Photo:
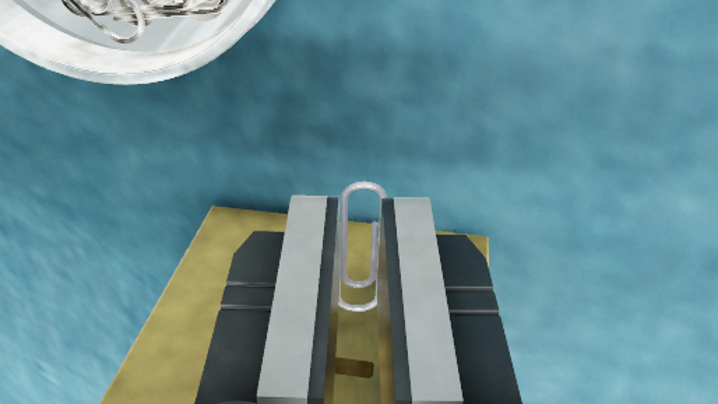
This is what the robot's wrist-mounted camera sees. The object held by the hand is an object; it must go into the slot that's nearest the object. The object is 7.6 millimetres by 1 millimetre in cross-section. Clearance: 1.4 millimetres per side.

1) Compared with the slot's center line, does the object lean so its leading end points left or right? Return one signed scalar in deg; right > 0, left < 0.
0

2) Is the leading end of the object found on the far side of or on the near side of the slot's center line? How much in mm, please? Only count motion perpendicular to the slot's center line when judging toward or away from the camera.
1.6 mm to the far side

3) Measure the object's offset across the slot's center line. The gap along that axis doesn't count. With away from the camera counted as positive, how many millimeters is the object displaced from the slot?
1.6 mm

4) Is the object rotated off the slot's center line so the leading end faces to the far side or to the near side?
Far side

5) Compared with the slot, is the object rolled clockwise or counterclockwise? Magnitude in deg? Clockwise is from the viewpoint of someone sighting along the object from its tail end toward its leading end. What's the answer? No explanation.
9 degrees counterclockwise

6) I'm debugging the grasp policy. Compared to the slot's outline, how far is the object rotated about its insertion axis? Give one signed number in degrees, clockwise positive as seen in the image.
-9°
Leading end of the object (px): [357, 310]
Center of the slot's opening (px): [344, 366]
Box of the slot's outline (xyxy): [314, 355, 374, 377]
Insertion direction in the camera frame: [-0.02, 0.85, 0.53]
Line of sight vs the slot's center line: 42 degrees
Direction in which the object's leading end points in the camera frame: [-0.01, 0.74, 0.67]

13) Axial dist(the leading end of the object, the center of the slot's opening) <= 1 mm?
No
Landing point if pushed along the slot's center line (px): [355, 359]
